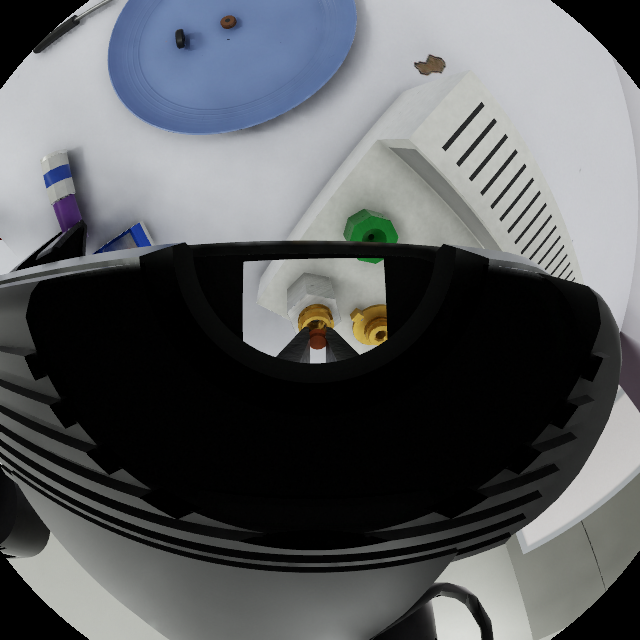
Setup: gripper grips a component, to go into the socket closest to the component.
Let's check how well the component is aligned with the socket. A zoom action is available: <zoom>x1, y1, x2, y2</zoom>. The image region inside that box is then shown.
<zoom>260, 270, 360, 370</zoom>
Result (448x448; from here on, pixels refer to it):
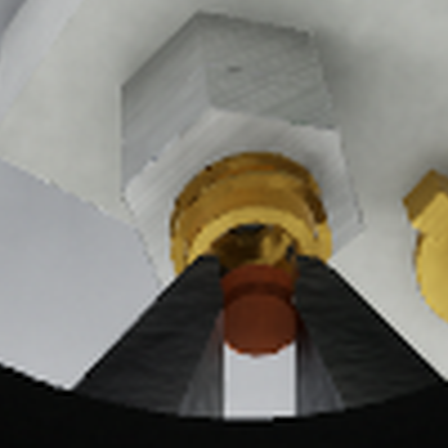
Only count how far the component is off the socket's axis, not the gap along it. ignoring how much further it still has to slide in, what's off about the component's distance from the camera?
it's too close
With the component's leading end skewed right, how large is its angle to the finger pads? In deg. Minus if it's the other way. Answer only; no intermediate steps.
0.0
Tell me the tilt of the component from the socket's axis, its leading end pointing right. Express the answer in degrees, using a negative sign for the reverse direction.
4.2
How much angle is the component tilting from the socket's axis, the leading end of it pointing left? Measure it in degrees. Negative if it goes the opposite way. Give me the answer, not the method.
-4.2
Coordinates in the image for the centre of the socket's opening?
[253, 262]
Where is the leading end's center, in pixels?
[257, 296]
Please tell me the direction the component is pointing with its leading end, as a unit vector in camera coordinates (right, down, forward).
[-0.02, -0.50, 0.87]
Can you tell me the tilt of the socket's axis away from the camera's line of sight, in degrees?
38.2°
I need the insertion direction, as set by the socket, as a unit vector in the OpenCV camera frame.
[-0.11, -0.59, 0.80]
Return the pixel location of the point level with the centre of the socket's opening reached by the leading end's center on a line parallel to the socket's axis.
[249, 241]
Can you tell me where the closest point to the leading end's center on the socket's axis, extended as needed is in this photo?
[262, 318]
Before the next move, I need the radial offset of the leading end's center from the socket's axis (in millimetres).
4.0 mm
